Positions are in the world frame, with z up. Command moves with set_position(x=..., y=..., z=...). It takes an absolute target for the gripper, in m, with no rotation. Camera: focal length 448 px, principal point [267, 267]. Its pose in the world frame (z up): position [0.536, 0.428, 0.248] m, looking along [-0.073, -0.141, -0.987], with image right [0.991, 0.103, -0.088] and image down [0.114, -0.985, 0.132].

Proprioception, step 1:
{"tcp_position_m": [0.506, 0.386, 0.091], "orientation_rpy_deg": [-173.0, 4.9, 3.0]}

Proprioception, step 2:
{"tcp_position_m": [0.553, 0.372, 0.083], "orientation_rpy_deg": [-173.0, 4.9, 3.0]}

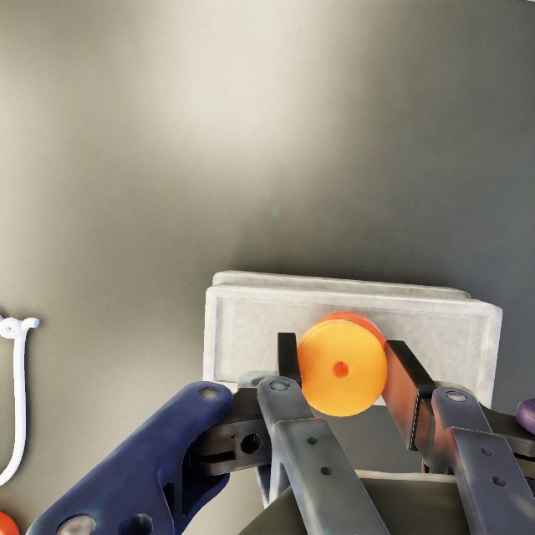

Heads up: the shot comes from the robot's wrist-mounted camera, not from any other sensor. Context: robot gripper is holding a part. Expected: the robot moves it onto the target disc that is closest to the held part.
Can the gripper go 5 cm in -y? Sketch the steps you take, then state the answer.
Now at [0.553, 0.372, 0.083]
Move by [0.000, -0.050, 0.000]
x: 0.553 + 0.000 = 0.553
y: 0.372 - 0.050 = 0.322
z: 0.083 + 0.000 = 0.083
Final answer: set_position(x=0.553, y=0.322, z=0.083)

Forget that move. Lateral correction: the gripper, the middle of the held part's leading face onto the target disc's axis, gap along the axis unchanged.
set_position(x=0.558, y=0.371, z=0.083)

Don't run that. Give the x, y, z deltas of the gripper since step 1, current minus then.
[0.047, -0.014, -0.008]
